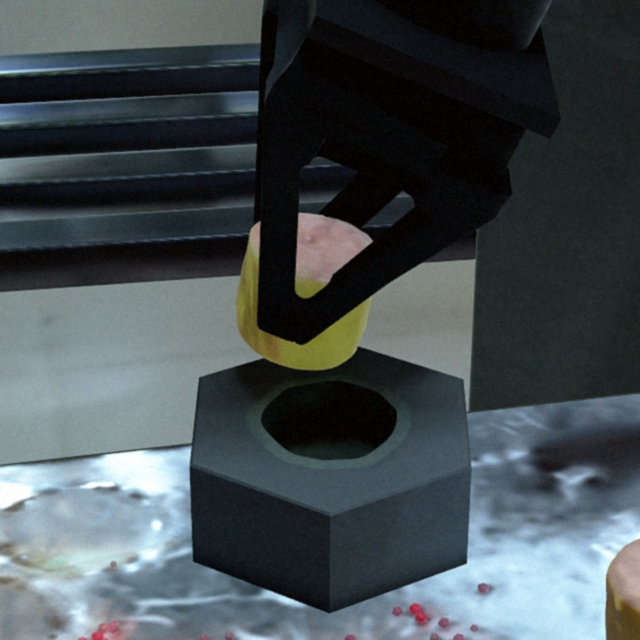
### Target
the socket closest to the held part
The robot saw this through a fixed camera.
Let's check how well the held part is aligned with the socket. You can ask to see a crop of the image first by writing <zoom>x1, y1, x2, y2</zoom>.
<zoom>90, 220, 440, 570</zoom>
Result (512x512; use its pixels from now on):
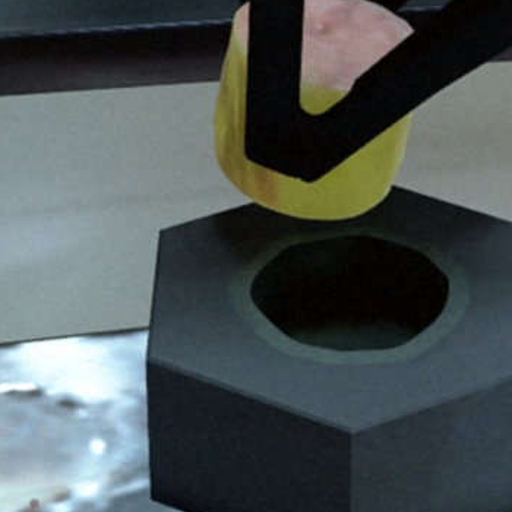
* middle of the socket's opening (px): (352, 292)
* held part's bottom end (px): (303, 177)
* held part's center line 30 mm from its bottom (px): (329, 44)
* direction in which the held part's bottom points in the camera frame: [-0.17, 0.85, 0.50]
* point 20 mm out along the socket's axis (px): (352, 204)
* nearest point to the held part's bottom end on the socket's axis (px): (352, 228)
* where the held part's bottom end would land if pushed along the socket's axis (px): (303, 239)
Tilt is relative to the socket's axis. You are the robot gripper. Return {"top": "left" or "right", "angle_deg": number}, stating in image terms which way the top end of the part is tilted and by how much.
{"top": "right", "angle_deg": 10}
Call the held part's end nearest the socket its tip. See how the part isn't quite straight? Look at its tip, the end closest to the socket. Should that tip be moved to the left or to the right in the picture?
Right
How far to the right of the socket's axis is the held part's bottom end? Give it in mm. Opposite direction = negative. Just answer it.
-9.6
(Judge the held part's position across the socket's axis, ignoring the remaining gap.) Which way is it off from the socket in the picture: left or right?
Left
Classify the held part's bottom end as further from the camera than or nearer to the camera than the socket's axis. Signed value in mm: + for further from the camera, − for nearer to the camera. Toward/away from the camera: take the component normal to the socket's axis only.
18.3
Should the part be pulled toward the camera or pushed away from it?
pulled
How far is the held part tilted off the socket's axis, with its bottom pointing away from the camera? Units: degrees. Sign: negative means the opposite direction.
-1
